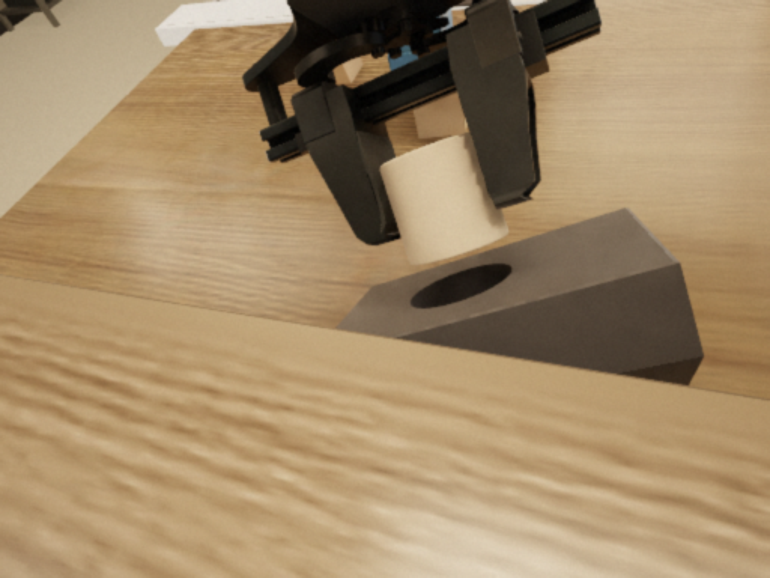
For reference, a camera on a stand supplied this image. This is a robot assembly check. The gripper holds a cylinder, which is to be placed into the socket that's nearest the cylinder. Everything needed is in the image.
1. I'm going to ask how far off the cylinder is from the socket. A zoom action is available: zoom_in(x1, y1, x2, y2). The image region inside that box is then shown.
zoom_in(330, 90, 600, 360)
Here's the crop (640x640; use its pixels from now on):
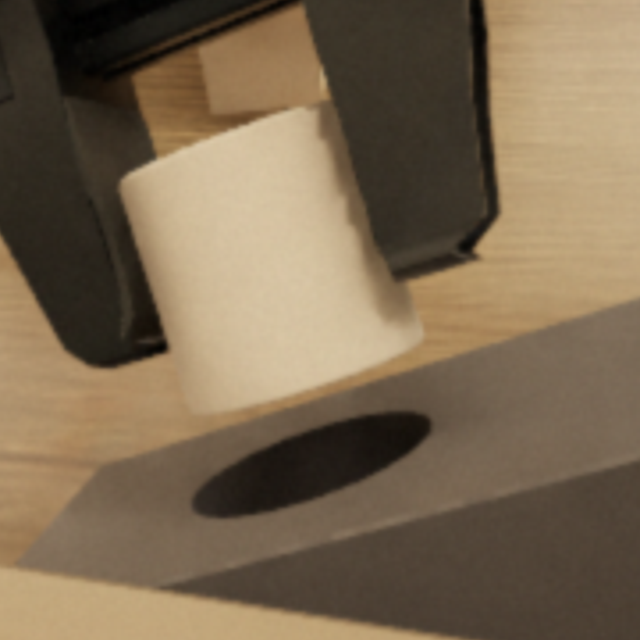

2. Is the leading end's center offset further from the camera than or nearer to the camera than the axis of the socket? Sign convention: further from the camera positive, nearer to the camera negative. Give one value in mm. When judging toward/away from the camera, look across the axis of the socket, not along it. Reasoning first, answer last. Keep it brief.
Leading end at (305, 376), socket at (308, 462)
Gap along the axis ≈ 11.5 mm
Pushed straight in, it lands at (335, 459)
Its miss has a component of 6.8 px nearer to the camera
Scale that way ≈ 2.08 px/mm
Offset = 6.8 / 2.08 = 3.3 mm
=> -3.3

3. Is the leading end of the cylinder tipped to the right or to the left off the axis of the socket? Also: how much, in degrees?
2° left

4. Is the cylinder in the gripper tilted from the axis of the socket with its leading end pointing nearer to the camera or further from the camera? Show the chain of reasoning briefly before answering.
If it were straight, the cylinder would be seen about 78° from end-on
It's seen about 83° from end-on
Its tail end leans 83 - 78 = 5° further from the camera, so its leading end points nearer to the camera
=> Nearer

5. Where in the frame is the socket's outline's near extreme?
(319, 498)

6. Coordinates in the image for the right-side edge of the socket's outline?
(429, 418)

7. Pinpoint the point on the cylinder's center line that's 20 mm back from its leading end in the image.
(257, 222)

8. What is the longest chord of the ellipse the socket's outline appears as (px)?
254

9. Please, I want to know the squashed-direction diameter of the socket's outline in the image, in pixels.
66

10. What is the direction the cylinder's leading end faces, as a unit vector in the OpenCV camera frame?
[0.32, 0.93, 0.15]
